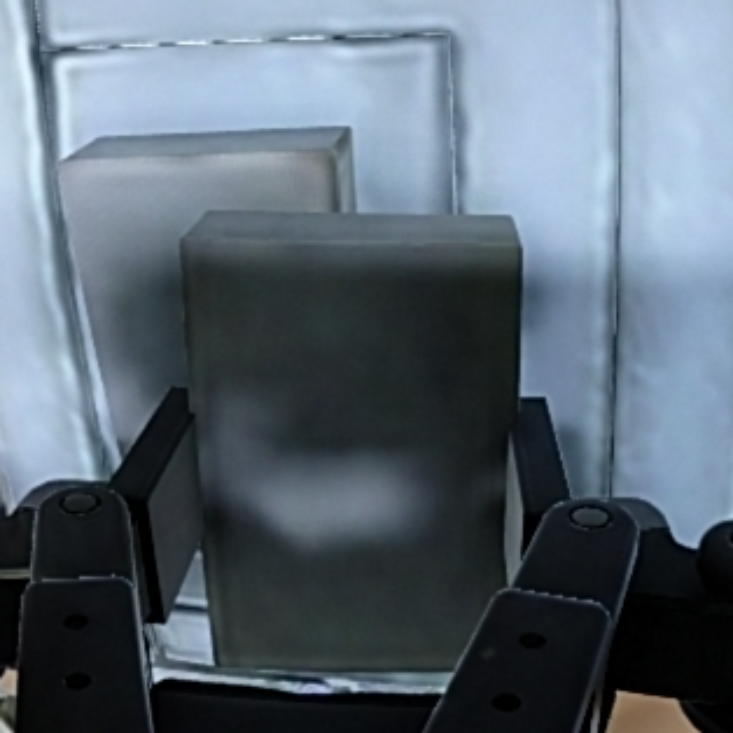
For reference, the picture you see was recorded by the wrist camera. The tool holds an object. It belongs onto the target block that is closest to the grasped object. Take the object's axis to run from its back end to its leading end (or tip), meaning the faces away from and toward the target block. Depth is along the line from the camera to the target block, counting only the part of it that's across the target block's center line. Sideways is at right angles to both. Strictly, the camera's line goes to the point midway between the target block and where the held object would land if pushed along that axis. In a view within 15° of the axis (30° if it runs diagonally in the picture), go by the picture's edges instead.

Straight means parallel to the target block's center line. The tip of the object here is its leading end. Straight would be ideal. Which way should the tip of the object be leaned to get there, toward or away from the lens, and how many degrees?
Toward the lens, 7°
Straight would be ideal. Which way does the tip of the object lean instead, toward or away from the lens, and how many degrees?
Away from the lens, 7°
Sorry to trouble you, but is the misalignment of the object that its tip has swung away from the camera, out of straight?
Yes
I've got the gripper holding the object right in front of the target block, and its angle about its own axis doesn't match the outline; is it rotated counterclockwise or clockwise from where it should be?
It's rotated 3° clockwise from where it should be.
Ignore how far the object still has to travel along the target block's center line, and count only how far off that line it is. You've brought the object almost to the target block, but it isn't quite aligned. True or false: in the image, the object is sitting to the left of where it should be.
False
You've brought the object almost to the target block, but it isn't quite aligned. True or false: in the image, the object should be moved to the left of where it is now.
True
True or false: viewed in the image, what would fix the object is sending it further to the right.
False
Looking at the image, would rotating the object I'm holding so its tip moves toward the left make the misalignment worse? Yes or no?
Yes
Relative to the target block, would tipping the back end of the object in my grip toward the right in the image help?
No
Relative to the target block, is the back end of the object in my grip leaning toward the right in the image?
Yes
